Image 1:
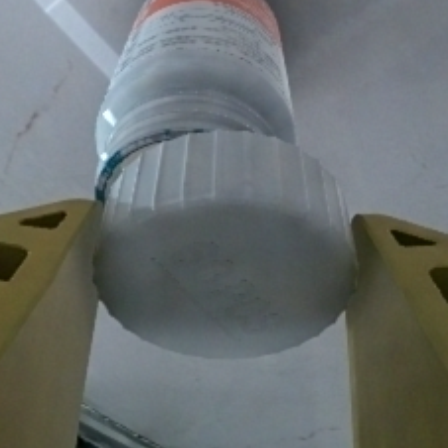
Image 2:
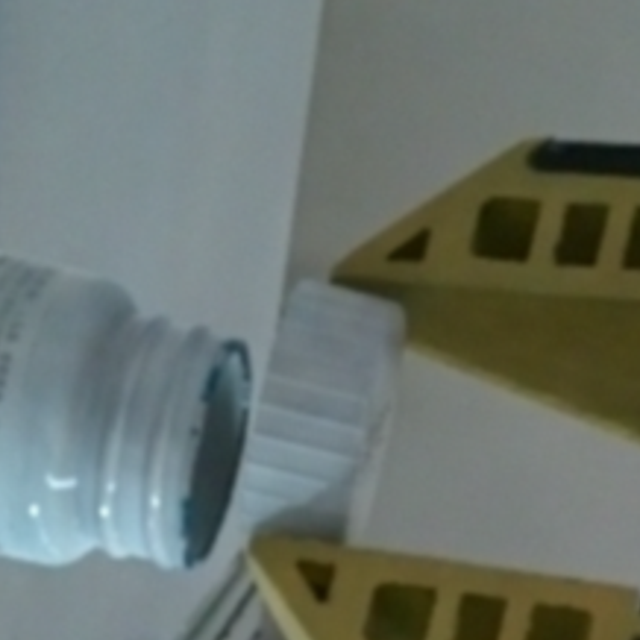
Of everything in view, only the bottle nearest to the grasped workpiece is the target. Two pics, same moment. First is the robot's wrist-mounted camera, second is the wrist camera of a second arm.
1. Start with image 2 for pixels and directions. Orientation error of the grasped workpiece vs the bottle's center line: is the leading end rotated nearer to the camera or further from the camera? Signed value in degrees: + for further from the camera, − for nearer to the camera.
-2
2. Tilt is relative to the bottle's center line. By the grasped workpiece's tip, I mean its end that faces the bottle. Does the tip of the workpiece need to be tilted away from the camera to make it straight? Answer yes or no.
yes
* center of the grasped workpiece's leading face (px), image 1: (226, 225)
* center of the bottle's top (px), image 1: (188, 210)
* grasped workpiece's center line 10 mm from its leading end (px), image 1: (225, 269)
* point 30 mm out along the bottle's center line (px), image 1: (174, 340)
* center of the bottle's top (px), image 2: (220, 455)
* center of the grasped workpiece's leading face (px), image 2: (275, 417)
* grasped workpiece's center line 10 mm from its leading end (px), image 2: (341, 433)
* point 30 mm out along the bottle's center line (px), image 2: (416, 502)
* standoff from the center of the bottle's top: 6.9 mm
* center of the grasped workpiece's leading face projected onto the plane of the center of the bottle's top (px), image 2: (230, 406)
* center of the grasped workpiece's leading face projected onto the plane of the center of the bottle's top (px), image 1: (226, 200)
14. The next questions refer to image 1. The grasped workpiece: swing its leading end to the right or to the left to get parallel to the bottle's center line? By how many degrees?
1° right
